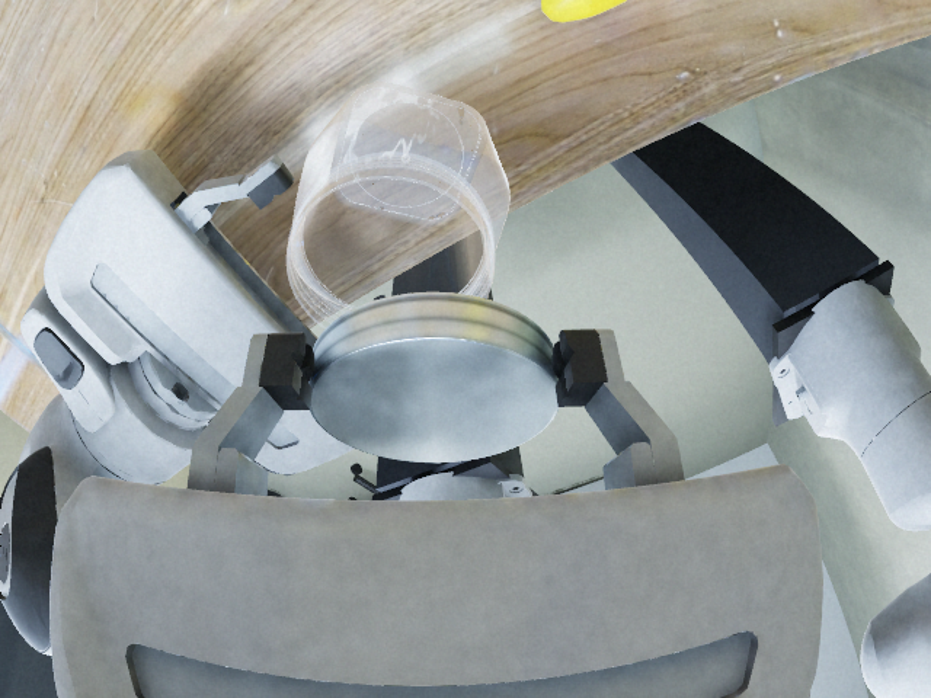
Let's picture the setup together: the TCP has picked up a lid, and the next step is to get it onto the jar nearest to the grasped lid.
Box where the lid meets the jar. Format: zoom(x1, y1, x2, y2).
zoom(80, 10, 550, 480)
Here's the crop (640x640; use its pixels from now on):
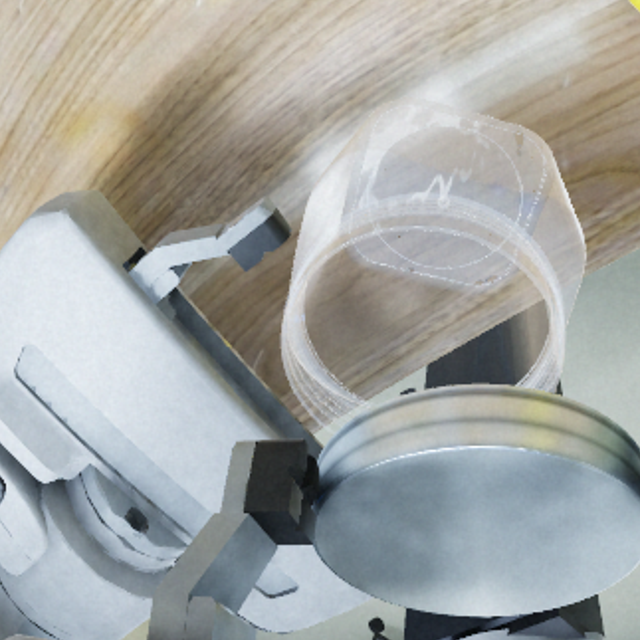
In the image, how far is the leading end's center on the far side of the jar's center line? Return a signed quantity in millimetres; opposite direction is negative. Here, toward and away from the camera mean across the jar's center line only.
+20.7
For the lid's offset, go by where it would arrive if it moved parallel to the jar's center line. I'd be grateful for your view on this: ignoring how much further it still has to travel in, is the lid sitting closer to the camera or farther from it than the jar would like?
farther
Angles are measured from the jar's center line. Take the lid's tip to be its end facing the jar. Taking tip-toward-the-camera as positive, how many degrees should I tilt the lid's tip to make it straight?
-10 degrees
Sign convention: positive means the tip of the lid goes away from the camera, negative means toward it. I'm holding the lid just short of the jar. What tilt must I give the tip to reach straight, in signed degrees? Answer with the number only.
10
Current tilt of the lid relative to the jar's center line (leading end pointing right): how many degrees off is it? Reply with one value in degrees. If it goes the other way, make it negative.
0
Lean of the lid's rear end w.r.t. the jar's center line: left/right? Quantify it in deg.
0°
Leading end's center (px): (481, 499)
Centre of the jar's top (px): (420, 359)
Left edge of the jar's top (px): (280, 356)
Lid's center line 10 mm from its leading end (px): (481, 534)
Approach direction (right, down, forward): [-0.06, -0.69, 0.72]
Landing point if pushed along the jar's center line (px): (480, 422)
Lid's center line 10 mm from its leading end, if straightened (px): (482, 530)
